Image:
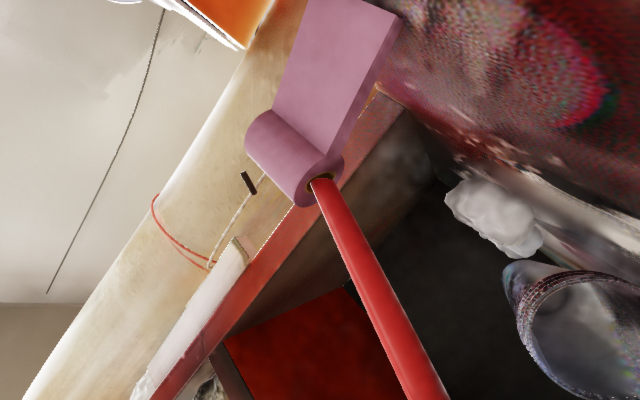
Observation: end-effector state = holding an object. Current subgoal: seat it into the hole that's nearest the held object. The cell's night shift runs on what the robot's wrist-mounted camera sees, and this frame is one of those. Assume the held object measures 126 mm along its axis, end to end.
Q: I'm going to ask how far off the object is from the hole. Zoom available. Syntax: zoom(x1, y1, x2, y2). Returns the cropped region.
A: zoom(250, 100, 430, 280)
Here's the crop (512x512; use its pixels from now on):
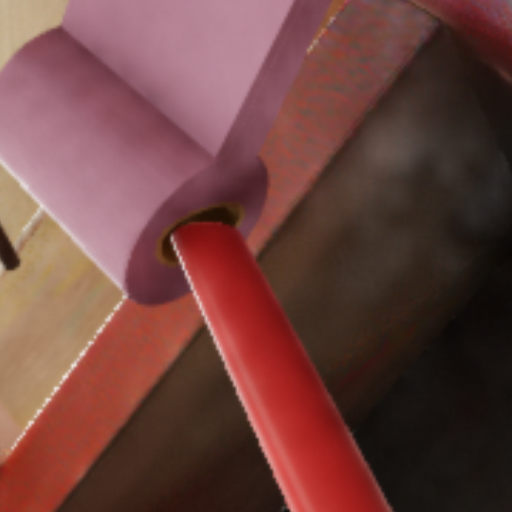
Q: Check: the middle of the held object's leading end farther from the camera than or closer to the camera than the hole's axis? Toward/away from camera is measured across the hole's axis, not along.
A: closer
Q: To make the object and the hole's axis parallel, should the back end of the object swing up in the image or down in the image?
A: up
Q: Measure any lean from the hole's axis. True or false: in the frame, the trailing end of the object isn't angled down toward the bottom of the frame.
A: False
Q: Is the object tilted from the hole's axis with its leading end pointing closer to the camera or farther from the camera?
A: farther
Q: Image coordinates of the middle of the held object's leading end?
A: [202, 232]
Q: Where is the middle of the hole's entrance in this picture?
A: [200, 234]
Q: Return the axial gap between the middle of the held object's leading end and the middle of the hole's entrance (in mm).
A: 1.9
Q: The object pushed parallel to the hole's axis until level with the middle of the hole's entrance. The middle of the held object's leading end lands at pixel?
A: [195, 225]
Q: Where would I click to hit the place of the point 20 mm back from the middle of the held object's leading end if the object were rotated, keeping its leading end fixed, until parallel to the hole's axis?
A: [284, 308]
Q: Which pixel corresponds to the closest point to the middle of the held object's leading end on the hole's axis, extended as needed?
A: [207, 241]
